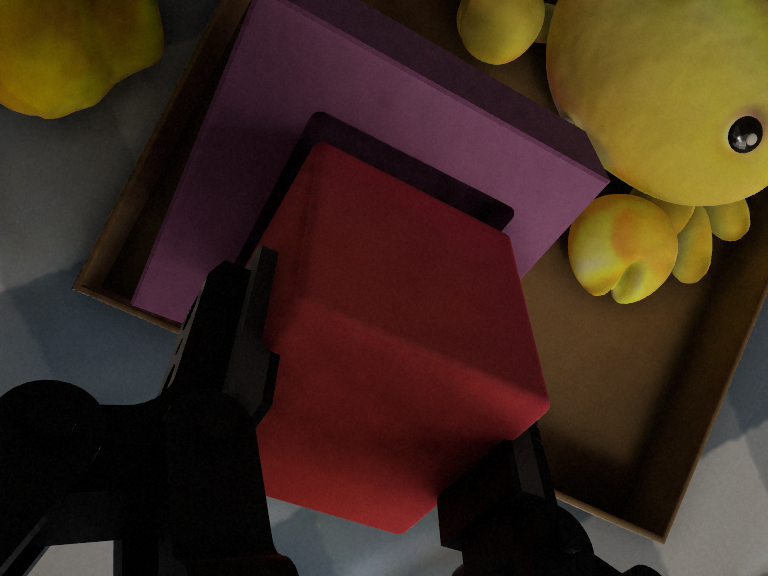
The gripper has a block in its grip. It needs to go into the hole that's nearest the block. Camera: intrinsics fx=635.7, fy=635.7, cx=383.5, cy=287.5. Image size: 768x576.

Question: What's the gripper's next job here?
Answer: Move the block 0.38 cm closer to the camera. Then guide it straight in.
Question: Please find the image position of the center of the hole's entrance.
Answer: (366, 246)
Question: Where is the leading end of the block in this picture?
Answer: (364, 265)
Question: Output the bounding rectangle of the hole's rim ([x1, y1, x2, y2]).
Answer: [226, 107, 518, 349]
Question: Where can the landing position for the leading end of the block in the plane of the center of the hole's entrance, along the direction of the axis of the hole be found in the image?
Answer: (364, 258)
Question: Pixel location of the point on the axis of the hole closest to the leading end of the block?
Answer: (365, 253)
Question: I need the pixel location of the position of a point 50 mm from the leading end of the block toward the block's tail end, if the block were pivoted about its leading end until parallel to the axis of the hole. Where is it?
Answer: (357, 440)
